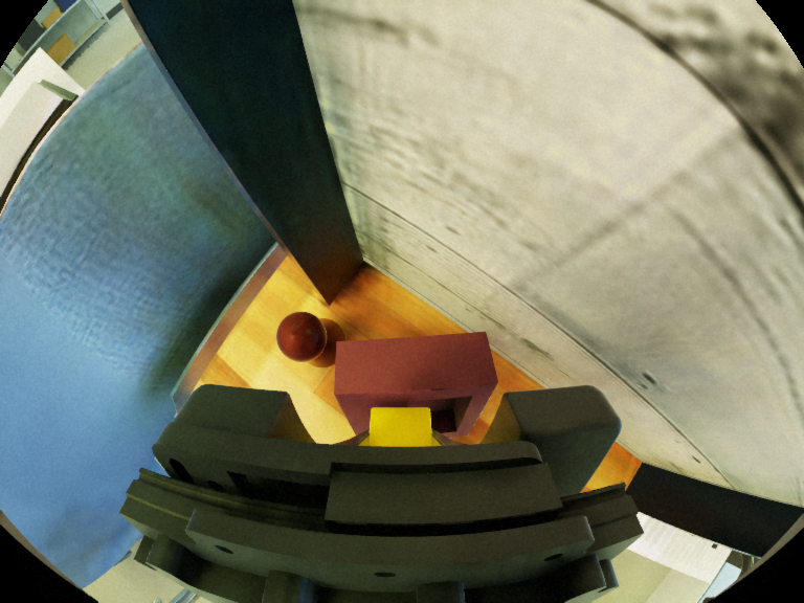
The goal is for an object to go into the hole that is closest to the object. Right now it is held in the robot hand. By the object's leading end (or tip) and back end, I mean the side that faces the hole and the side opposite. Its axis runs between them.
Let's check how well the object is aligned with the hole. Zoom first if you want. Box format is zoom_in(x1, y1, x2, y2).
zoom_in(290, 310, 550, 570)
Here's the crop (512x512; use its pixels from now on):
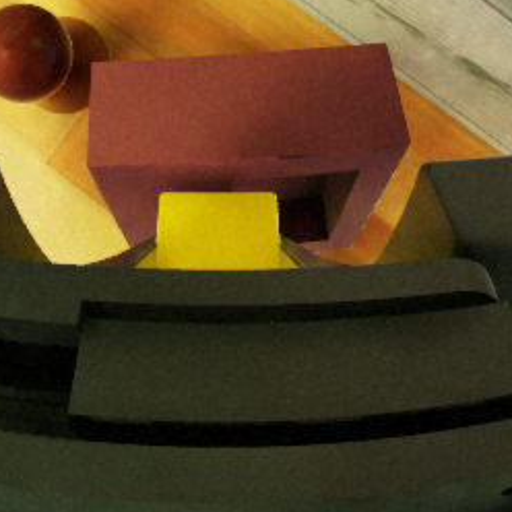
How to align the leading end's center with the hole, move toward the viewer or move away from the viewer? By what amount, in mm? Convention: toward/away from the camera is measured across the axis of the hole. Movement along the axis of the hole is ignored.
5.6 mm away
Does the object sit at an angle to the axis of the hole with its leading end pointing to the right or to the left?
right
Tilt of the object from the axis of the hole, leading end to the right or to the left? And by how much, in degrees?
3 deg right
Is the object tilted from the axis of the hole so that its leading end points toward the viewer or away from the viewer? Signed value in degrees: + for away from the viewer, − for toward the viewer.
15
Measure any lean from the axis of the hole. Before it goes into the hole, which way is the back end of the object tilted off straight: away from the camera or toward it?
The back end is tilted 15° toward the camera.
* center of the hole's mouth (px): (288, 215)
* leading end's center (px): (219, 251)
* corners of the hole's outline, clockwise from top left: (232, 181), (360, 169), (328, 240), (232, 249)
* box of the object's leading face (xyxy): [159, 190, 276, 296]
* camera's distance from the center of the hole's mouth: 19.2 cm
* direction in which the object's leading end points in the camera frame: [0.00, -0.58, 0.81]
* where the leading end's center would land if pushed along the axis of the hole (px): (216, 216)
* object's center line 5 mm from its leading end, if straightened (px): (220, 267)
